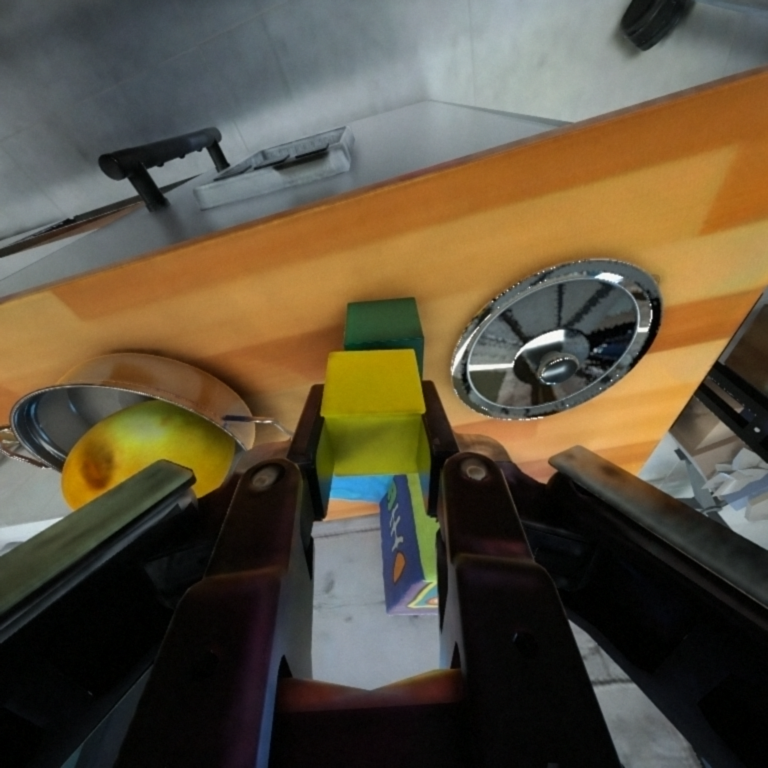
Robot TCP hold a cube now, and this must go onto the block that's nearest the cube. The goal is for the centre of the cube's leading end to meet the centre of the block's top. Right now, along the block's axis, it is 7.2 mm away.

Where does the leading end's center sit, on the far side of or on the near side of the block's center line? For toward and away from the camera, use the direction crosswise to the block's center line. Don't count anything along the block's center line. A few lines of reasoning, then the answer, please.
Leading end at (373, 383), block at (385, 371)
Gap along the axis ≈ 7.2 mm
Pushed straight on, it lands at (373, 370)
Its miss has a component of 1.7 px to the near side
Scale that way ≈ 1.93 px/mm
Offset = 1.7 / 1.93 = 0.9 mm
Answer: near side
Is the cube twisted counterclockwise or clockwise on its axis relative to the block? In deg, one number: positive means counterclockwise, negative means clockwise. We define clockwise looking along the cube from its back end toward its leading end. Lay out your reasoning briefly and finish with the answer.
Across its leading end, its midline runs from (334, 384) to (412, 382)
Matched to the block, that would run from (334, 386) to (412, 380)
So it's rolled about 3° clockwise
Answer: -3
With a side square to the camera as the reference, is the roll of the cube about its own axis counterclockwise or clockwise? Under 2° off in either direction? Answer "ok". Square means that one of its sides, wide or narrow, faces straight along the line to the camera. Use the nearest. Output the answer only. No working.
ok
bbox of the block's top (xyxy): [342, 336, 425, 400]
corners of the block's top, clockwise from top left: (342, 342), (425, 336), (422, 395), (353, 400)
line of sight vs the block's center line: 42°
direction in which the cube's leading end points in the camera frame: [-0.04, -0.68, 0.73]
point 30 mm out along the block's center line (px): (390, 434)
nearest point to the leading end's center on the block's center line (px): (386, 384)
